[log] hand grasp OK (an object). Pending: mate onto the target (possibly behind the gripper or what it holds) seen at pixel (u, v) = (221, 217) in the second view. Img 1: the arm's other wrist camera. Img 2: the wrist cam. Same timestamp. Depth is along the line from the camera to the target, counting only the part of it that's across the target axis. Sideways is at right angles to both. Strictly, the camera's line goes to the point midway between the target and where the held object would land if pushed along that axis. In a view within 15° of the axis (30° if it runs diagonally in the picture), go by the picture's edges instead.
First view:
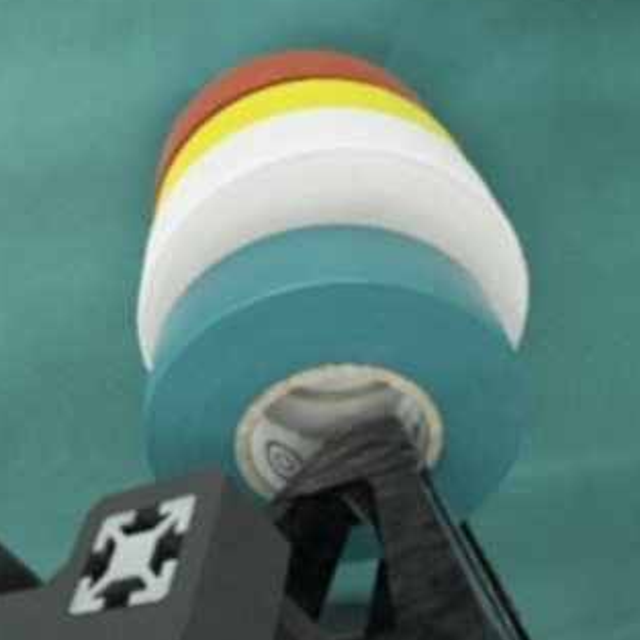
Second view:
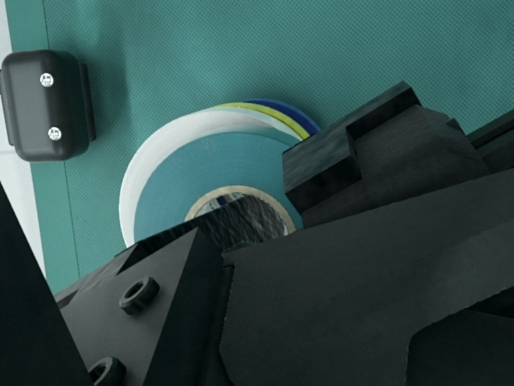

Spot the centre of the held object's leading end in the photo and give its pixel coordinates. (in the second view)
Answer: (247, 224)
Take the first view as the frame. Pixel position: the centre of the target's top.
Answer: (338, 329)
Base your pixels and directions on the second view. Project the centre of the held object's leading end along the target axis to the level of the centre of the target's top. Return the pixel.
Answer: (248, 221)
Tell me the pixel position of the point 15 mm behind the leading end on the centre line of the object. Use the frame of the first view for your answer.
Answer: (337, 432)
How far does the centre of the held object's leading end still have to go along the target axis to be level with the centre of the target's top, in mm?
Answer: 3 mm
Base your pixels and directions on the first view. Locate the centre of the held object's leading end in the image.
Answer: (330, 380)
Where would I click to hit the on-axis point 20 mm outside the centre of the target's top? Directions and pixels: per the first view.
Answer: (352, 397)
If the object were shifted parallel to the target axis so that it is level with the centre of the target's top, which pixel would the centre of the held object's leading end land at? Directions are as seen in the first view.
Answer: (328, 370)
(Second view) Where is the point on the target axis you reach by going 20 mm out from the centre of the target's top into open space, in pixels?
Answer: (209, 234)
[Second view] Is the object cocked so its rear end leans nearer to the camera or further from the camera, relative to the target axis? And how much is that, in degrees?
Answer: further, 2 degrees
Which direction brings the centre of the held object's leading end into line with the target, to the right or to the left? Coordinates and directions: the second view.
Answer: left
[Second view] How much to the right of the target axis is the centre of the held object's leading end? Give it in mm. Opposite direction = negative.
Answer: 9
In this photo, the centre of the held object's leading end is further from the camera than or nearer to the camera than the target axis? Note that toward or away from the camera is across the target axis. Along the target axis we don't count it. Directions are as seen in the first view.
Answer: further
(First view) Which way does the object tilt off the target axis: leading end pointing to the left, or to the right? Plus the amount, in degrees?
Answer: right, 1 degree
